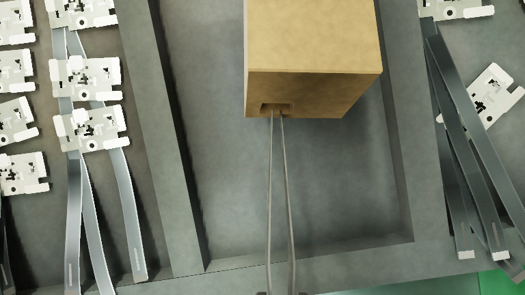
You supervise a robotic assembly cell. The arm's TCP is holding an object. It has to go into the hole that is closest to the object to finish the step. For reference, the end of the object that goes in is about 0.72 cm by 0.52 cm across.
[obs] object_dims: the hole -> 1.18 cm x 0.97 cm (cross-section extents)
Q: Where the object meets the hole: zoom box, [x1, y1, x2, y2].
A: [190, 70, 320, 200]
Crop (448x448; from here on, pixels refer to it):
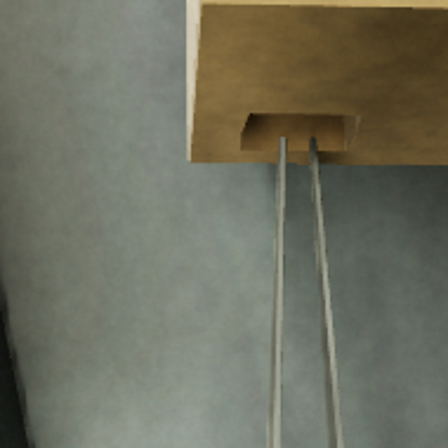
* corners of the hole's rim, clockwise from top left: (245, 113), (365, 114), (348, 151), (238, 150)
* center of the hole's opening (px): (299, 133)
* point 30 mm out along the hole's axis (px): (310, 430)
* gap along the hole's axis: 1.1 mm
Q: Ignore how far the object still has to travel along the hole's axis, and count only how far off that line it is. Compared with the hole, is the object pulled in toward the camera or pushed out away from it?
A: Pulled in
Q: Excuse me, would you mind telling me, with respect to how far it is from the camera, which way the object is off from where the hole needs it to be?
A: Too near the camera
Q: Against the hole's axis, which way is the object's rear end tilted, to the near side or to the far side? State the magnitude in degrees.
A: far side, 7 deg
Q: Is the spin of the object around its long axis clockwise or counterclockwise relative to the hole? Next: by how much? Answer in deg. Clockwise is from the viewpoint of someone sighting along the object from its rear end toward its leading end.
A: clockwise, 1 deg
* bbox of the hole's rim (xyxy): [238, 113, 365, 151]
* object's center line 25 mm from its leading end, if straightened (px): (306, 386)
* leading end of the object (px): (297, 138)
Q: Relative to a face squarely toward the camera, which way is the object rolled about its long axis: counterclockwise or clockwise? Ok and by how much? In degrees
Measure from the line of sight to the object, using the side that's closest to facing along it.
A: clockwise, 8 deg
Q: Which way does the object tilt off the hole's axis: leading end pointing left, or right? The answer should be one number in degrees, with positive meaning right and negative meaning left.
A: 1
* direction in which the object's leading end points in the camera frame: [-0.01, -0.99, 0.15]
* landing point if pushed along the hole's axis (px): (297, 127)
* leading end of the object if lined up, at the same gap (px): (299, 143)
